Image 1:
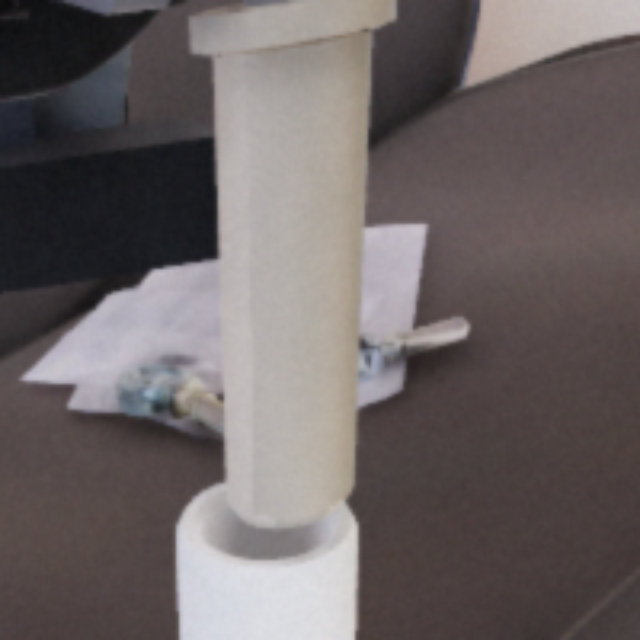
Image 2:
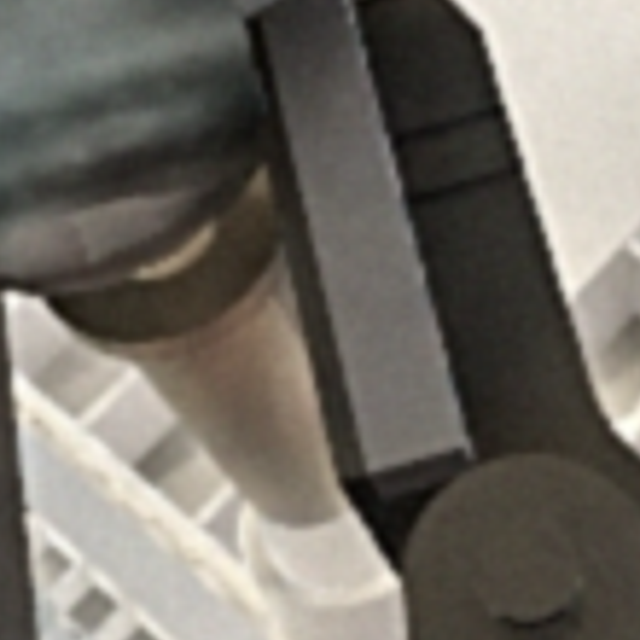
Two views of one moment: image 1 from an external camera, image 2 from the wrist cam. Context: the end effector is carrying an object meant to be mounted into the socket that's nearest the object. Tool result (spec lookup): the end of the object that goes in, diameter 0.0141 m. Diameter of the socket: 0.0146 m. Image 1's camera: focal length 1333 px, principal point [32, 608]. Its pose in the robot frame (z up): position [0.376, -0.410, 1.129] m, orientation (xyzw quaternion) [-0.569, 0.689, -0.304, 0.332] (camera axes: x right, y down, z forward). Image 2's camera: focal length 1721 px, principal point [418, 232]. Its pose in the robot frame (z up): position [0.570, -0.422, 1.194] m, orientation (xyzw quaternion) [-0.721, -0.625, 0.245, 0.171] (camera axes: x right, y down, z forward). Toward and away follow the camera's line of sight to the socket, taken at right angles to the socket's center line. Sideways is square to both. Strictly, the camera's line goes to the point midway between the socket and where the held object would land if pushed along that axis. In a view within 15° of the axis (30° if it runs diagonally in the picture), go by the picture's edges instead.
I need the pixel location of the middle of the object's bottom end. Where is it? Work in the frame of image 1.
[289, 510]
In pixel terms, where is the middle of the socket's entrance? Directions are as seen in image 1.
[265, 519]
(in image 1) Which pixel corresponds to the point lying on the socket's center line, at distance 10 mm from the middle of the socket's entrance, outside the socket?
[265, 441]
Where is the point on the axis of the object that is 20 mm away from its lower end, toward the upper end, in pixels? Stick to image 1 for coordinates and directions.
[282, 333]
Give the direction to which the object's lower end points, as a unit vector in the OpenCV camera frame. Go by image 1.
[0.13, 0.86, 0.49]
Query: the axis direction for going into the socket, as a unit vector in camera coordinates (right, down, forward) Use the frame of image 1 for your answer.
[0.11, 0.80, 0.60]
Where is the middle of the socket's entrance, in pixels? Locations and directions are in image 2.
[339, 513]
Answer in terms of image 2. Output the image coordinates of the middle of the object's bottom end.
[314, 470]
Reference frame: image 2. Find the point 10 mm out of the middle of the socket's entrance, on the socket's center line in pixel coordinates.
[319, 467]
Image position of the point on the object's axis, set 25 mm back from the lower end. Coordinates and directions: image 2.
[260, 370]
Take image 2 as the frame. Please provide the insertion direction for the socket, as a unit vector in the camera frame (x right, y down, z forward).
[0.14, 0.55, 0.82]
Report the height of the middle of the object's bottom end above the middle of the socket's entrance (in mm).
3.0
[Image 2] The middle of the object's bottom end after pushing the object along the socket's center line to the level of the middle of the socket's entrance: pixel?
[320, 483]
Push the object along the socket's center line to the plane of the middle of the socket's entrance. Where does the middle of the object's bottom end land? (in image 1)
[289, 533]
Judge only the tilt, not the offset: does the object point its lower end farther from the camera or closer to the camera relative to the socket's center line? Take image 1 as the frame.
Closer
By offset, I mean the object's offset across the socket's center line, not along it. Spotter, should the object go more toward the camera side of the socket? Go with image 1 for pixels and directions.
No
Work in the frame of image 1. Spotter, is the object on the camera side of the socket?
Yes
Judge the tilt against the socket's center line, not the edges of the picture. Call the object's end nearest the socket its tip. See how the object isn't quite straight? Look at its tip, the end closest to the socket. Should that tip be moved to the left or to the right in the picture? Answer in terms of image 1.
Left
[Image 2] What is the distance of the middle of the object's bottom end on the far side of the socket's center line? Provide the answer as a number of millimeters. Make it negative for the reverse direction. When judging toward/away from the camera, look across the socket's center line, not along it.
3.8
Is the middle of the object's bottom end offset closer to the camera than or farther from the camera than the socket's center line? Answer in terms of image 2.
Farther
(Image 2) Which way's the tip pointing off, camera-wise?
Away from the camera.
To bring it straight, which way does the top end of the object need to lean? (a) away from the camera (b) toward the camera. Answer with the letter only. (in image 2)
a
